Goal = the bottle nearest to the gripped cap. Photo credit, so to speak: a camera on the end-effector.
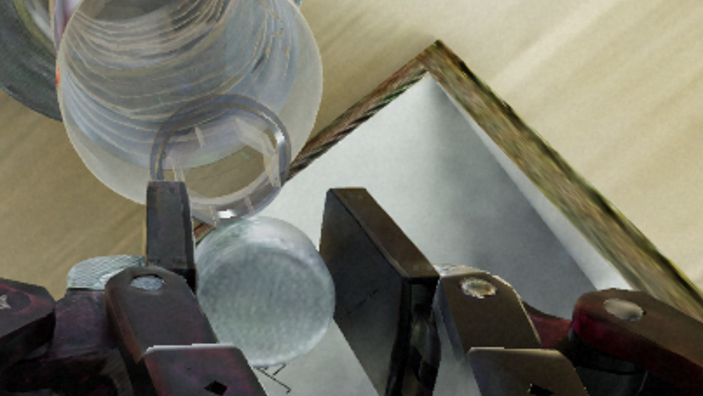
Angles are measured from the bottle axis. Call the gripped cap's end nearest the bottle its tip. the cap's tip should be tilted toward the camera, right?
yes
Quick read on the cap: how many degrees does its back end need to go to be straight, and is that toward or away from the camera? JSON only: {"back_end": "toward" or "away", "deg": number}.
{"back_end": "away", "deg": 7}
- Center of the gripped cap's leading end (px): (254, 279)
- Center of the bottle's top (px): (228, 182)
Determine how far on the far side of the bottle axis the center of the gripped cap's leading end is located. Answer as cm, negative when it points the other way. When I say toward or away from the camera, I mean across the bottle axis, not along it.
1.0
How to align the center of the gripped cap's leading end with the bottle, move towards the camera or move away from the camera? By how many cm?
Towards, 1.0 cm
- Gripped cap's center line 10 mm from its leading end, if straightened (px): (266, 313)
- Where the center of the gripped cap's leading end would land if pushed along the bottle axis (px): (234, 225)
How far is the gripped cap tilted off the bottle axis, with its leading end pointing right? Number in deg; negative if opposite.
0
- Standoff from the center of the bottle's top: 1.8 cm
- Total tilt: 7 degrees
